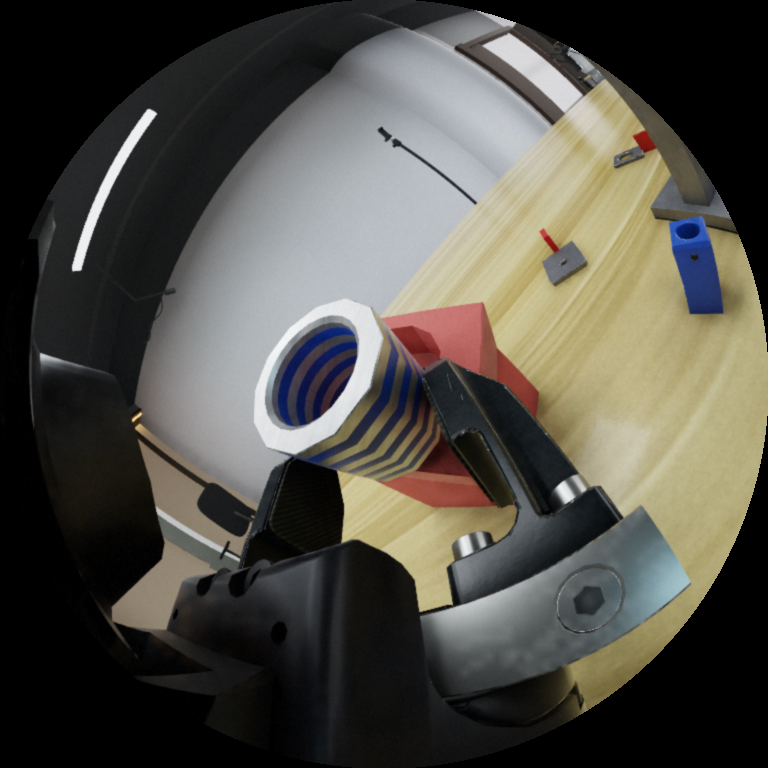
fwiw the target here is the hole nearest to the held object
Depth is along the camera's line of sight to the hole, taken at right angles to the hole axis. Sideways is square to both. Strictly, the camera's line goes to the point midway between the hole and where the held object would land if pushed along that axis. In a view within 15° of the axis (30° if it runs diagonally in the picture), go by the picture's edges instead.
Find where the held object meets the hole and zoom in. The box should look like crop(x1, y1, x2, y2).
crop(250, 240, 660, 650)
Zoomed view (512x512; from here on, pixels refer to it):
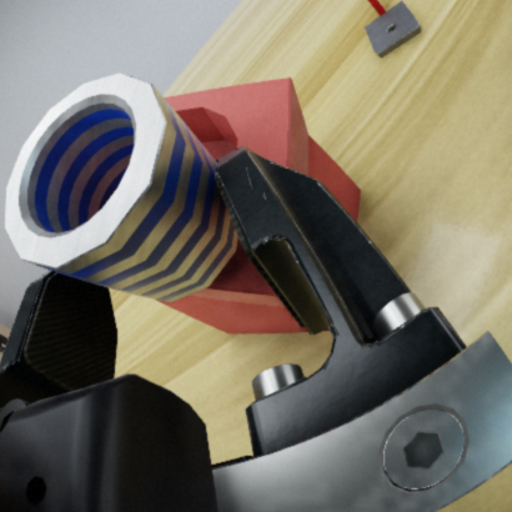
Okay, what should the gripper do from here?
Move the held object 19.5 mm up in the image and 25.9 mm away from the camera. Then push it straight in.
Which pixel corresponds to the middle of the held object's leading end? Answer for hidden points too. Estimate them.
(169, 226)
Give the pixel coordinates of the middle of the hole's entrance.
(177, 158)
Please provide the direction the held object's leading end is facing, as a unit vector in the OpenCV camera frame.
[0.49, 0.43, 0.76]
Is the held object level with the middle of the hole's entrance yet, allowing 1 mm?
No
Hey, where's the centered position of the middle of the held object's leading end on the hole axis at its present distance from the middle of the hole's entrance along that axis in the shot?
(163, 144)
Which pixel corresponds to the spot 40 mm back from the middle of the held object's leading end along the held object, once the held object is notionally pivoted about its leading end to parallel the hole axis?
(81, 167)
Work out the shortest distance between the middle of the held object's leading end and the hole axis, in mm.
32.4 mm
